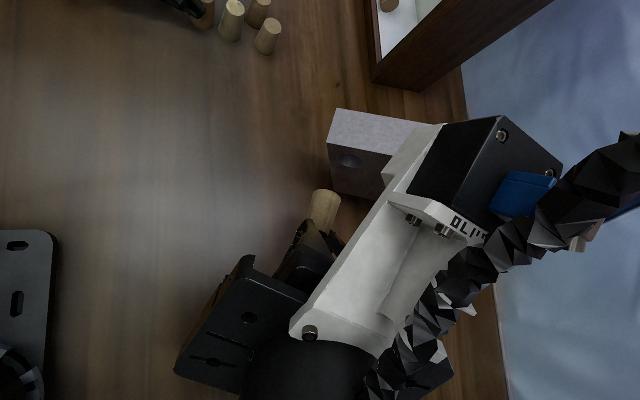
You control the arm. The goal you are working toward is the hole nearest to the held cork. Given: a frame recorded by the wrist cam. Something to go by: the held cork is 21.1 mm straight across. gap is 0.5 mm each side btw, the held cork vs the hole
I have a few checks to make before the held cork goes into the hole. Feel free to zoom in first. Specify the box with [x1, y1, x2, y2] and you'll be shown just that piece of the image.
[290, 120, 430, 260]
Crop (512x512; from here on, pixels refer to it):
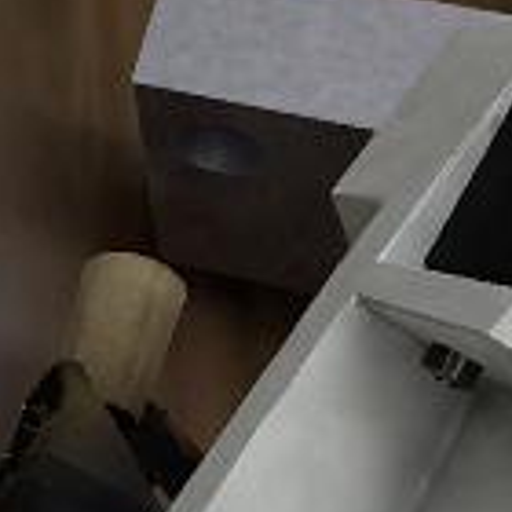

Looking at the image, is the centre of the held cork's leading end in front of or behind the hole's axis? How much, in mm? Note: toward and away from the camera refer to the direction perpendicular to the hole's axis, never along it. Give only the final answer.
In front, 2 mm

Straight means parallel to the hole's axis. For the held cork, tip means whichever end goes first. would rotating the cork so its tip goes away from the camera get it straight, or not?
no
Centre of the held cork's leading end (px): (134, 281)
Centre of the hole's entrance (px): (217, 149)
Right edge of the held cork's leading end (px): (185, 295)
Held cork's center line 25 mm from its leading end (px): (103, 391)
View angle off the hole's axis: 64 degrees
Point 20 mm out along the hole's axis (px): (193, 235)
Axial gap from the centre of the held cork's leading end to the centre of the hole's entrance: 34 mm
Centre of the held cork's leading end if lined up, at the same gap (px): (176, 296)
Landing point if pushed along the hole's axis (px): (177, 133)
